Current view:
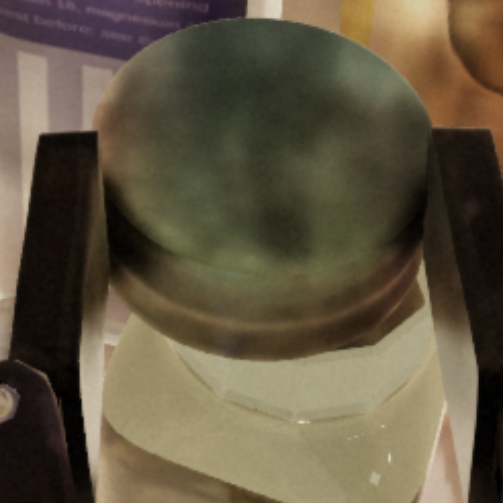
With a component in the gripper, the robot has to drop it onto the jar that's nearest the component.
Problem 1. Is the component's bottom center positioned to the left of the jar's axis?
Yes

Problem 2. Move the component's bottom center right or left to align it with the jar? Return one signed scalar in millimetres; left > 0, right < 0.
-6.4

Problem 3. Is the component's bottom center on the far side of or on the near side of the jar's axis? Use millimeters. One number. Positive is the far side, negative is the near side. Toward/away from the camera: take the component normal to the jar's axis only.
-2.5

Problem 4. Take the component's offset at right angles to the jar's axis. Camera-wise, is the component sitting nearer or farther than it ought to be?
nearer

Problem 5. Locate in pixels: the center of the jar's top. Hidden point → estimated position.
(301, 238)

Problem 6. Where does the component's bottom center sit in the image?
(255, 215)

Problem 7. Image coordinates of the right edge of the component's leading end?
(428, 236)

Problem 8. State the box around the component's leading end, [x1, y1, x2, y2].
[89, 94, 424, 362]

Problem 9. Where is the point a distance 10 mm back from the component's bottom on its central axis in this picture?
(258, 162)

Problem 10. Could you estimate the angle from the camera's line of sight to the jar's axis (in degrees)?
39

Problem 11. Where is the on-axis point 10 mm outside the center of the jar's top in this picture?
(306, 189)

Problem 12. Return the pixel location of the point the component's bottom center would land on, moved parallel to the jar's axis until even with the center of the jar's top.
(252, 246)

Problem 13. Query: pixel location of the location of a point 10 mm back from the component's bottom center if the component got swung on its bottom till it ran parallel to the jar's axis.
(259, 164)
